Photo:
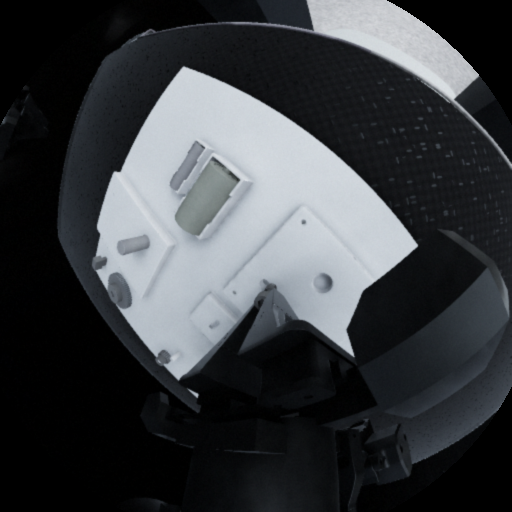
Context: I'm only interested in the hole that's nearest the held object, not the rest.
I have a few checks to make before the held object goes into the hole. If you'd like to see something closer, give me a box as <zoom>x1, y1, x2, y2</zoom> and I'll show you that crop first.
<zoom>240, 240, 340, 340</zoom>
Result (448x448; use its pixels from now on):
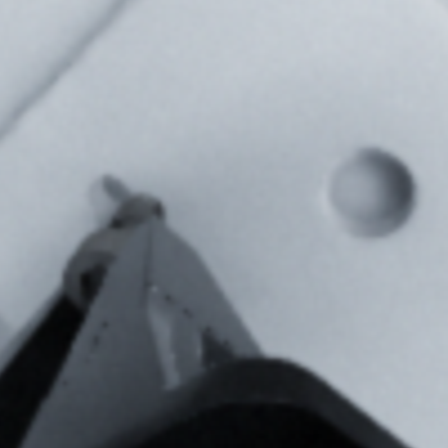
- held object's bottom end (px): (143, 212)
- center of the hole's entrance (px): (108, 198)
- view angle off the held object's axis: 27°
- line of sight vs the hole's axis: 28°
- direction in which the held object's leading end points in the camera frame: [0.29, -0.26, 0.92]
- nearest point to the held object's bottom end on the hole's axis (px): (92, 217)
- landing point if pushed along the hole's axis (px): (157, 193)
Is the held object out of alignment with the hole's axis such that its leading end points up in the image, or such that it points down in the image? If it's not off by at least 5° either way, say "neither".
neither
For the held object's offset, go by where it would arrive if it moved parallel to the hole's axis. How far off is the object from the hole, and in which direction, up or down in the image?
2.3 mm up
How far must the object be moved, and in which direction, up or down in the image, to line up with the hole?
2.3 mm down
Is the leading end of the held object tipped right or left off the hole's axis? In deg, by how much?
4° left
